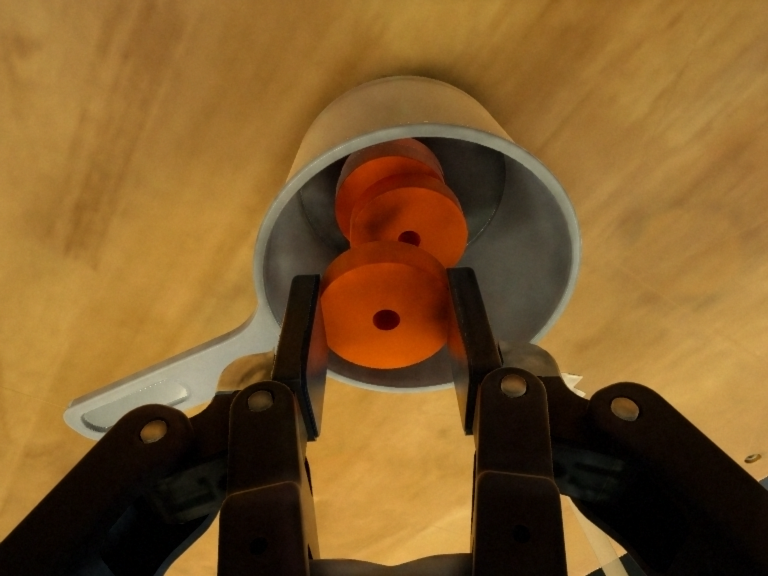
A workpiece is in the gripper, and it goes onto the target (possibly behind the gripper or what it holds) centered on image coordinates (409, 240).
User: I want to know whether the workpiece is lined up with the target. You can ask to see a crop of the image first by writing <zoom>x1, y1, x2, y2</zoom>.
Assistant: <zoom>240, 100, 540, 400</zoom>
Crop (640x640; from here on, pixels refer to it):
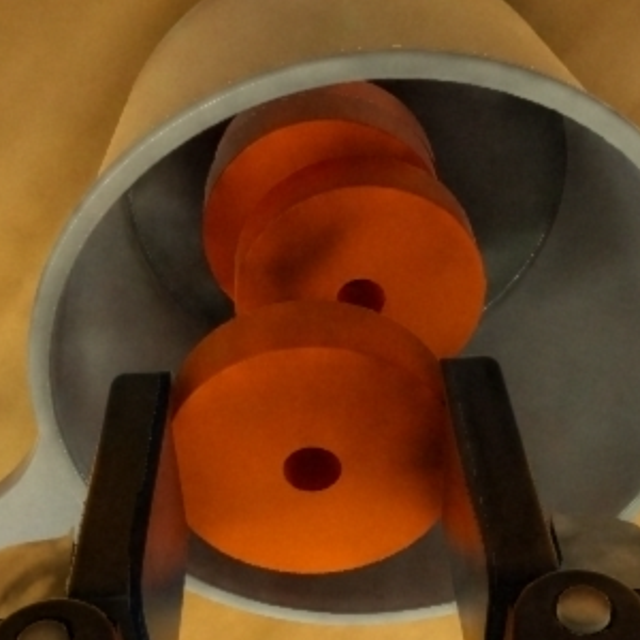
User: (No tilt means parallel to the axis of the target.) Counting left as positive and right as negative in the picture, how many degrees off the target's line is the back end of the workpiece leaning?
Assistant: 2°
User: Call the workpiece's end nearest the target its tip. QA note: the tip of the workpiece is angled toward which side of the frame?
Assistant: Right
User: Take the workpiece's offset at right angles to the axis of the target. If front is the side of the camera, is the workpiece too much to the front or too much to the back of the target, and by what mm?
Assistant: Too much to the back, 1.1 mm.
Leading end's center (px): (310, 418)
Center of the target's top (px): (360, 300)
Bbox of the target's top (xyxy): [234, 186, 485, 399]
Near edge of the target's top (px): (349, 185)
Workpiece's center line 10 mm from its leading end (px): (312, 470)
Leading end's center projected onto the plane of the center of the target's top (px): (302, 314)
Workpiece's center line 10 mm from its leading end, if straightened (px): (314, 469)
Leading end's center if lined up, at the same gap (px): (376, 403)
